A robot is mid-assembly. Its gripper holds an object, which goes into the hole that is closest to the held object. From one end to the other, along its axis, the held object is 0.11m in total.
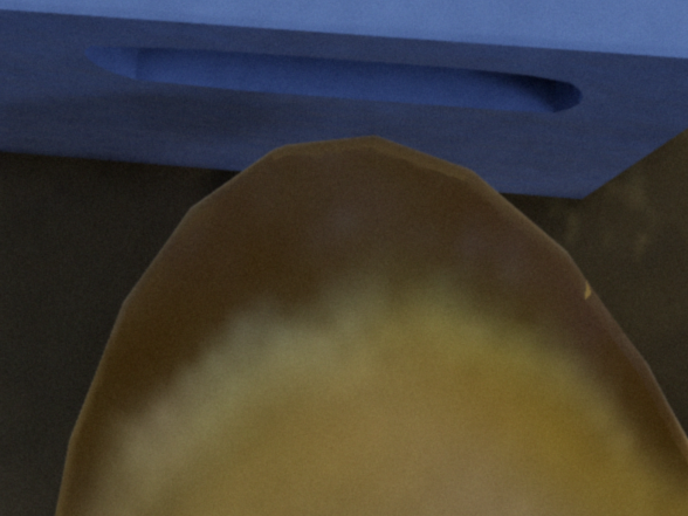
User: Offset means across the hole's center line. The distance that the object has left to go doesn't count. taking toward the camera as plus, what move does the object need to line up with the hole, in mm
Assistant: -2.6 mm
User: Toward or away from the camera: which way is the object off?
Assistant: Toward the camera
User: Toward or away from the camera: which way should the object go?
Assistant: Away from the camera
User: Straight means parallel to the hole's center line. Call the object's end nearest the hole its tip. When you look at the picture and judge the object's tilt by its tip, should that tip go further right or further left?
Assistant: The tip should go further right.
